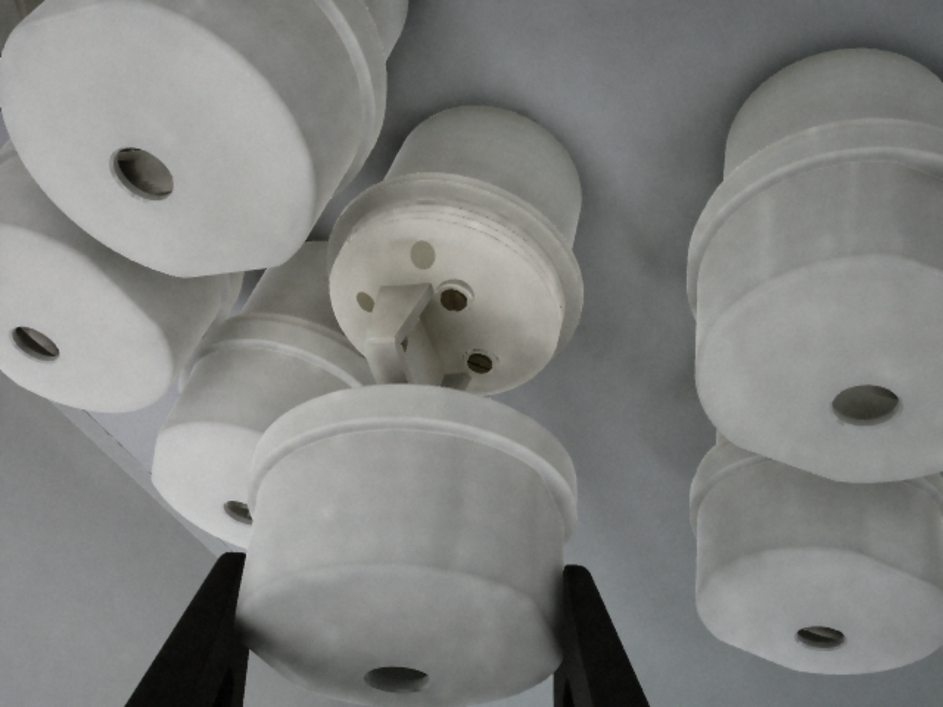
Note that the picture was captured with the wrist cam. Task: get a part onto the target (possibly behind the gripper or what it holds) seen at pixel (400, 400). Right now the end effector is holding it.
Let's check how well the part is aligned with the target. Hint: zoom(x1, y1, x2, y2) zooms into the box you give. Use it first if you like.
zoom(150, 237, 620, 707)
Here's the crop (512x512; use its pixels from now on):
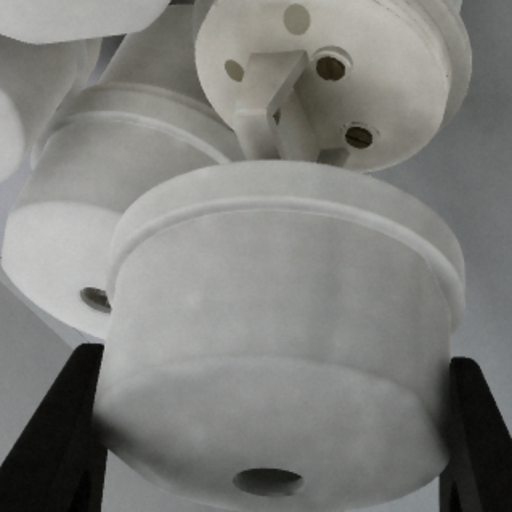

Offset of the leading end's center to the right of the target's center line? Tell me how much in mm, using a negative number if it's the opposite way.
6.7

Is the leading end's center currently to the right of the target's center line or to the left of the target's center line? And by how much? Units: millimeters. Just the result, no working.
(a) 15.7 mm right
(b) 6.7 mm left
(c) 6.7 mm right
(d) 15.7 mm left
c

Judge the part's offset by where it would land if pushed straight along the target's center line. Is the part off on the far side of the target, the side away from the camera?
Yes

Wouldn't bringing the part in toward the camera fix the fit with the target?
Yes

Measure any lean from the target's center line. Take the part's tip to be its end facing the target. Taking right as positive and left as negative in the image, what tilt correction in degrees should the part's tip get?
11°

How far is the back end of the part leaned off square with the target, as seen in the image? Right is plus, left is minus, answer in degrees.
11°
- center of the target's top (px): (272, 178)
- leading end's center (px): (288, 269)
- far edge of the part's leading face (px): (258, 350)
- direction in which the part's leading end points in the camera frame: [0.03, -0.75, 0.66]
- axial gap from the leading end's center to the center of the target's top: 14.2 mm
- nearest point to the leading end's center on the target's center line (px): (245, 251)
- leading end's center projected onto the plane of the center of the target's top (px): (312, 195)
